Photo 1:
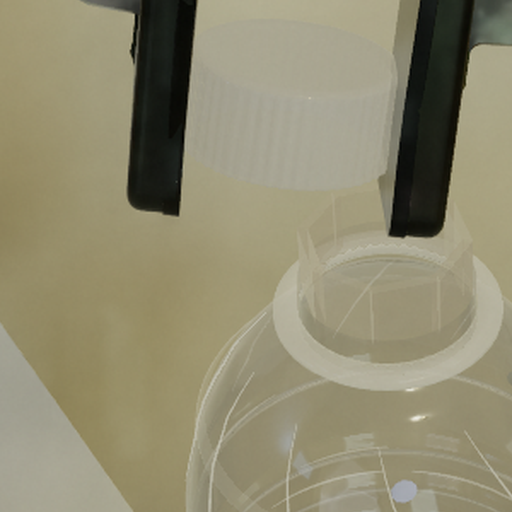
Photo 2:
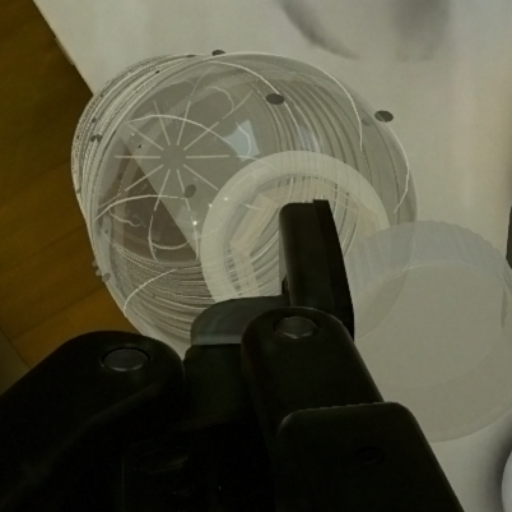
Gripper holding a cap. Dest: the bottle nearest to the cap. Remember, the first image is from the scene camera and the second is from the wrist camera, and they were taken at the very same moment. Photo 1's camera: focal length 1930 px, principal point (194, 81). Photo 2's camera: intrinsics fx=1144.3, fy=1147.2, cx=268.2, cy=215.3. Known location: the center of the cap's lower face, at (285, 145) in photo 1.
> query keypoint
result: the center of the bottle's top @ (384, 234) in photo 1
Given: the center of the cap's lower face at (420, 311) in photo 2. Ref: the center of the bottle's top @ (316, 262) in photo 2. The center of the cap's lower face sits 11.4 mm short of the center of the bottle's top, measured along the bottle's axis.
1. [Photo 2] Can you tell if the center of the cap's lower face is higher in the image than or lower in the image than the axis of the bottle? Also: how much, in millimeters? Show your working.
Leading end at (420, 311), bottle at (316, 262)
Gap along the axis ≈ 11.4 mm
Pushed straight on, it lands at (396, 295)
Its miss has a component of 36.7 px toward the bottom of the picture
Scale that way ≈ 6.37 px/mm
Offset = 36.7 / 6.37 = 5.8 mm
Answer: 5.8 mm lower
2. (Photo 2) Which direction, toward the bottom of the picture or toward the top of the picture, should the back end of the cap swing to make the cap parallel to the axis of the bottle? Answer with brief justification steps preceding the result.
Leading end at (420, 311)
10 mm back along its center line: (430, 344)
If it were straight, that would be at (443, 327)
The difference has a component of 17.7 px toward the bottom of the picture
At about 7.08 px/mm, that's 17.7 / 7.08 = 2.5 mm
Its back end leans asin(2.5 / 10) = 14° that way, so its leading end points toward the top of the picture
Answer: Up
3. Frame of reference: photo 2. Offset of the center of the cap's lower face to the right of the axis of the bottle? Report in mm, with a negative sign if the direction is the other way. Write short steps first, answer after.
Leading end at (420, 311), bottle at (316, 262)
Gap along the axis ≈ 11.4 mm
Pushed straight on, it lands at (396, 295)
Its miss has a component of 80.8 px to the right
Scale that way ≈ 6.24 px/mm
Offset = 80.8 / 6.24 = 12.9 mm
Answer: 12.9
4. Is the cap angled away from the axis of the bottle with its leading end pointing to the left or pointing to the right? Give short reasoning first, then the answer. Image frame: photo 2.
Leading end at (420, 311)
10 mm back along its center line: (430, 344)
If it were straight, that would be at (443, 327)
The difference has a component of 11.6 px to the left
At about 6.89 px/mm, that's 11.6 / 6.89 = 1.7 mm
Its back end leans asin(1.7 / 10) = 10° that way, so its leading end points to the right
Answer: Right
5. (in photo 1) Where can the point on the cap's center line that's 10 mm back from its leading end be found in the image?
(293, 77)
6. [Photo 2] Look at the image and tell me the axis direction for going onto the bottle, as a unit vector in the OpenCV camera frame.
[-0.20, -0.14, 0.97]
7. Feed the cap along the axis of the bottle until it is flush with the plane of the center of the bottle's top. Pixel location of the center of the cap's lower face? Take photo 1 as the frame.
(289, 210)
